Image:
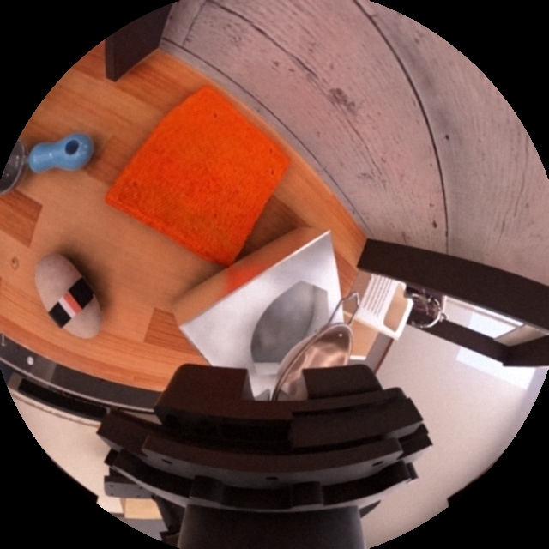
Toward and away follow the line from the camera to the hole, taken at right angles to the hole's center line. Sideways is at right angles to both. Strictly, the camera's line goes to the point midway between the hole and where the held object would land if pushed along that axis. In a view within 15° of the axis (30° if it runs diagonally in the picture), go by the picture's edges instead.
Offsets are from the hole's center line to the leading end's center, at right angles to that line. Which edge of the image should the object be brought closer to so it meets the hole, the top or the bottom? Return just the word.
top
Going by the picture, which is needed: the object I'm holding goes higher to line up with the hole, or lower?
higher
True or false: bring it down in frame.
False
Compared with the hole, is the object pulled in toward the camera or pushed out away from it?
Pushed out
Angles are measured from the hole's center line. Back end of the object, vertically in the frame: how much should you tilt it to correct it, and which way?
4°, down
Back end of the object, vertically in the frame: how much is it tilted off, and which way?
4°, up
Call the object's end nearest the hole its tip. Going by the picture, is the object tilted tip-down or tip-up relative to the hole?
tip-down
